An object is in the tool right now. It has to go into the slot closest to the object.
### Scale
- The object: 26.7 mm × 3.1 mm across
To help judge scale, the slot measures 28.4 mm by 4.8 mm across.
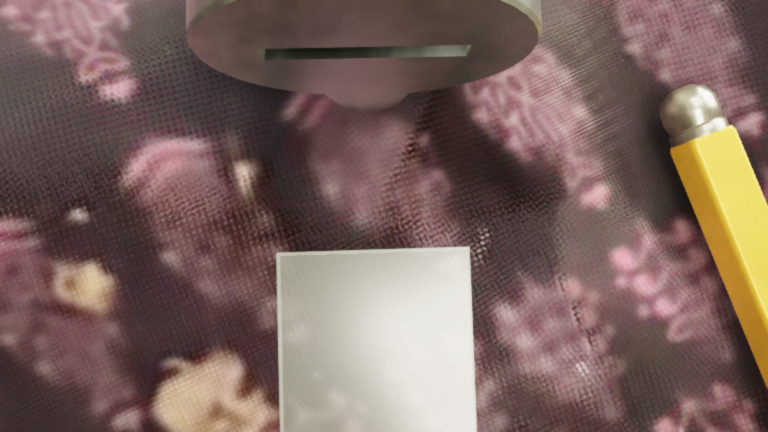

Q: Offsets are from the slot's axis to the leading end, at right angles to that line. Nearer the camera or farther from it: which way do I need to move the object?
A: Nearer the camera.
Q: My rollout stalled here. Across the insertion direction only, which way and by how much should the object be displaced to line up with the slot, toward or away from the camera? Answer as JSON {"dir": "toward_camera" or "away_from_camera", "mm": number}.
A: {"dir": "toward_camera", "mm": 4}
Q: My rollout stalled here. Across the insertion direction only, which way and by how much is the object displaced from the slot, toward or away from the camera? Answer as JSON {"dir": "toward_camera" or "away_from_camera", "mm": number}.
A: {"dir": "away_from_camera", "mm": 4}
